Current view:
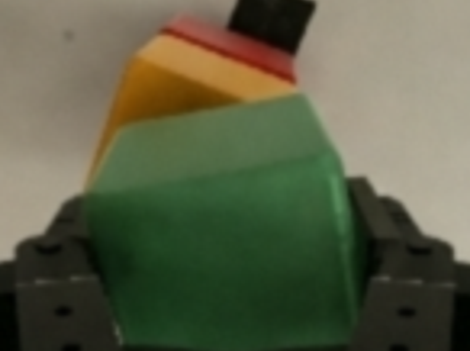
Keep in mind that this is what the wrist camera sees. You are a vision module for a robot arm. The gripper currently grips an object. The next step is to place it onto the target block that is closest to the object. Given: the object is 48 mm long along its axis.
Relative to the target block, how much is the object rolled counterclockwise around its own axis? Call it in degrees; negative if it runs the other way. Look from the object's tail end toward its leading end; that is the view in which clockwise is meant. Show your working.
Across its leading end, its midline runs from x=139, y=212 to x=322, y=179
Matched to the target block, that would run from x=141, y=165 to x=316, y=225
So it's rolled about 32° counterclockwise
Answer: 32
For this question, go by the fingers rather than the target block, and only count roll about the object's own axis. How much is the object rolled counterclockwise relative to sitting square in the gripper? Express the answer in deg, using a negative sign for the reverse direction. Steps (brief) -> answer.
Across its leading end, its midline runs from x=139, y=212 to x=322, y=179
Square in the fingers, that would run from x=136, y=195 to x=323, y=195
So it's rolled about 11° counterclockwise
Answer: 11
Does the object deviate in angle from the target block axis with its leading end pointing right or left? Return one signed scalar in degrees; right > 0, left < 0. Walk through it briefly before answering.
Leading end at x=230, y=196
30 mm back along its center line: x=231, y=251
If it were straight, that would be at x=220, y=249
The difference has a component of 12.0 px right
At about 4.78 px/mm, that's 12.0 / 4.78 = 2.5 mm
Its tail end leans asin(2.5 / 30) = 5° that way, so its leading end points left
Answer: -5
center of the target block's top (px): x=183, y=172
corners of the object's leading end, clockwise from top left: x=117, y=124, x=308, y=89, x=335, y=260, x=160, y=290
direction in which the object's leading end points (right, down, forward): [-0.03, -0.15, 0.99]
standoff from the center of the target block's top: 7.5 mm
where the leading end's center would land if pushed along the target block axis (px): x=232, y=186
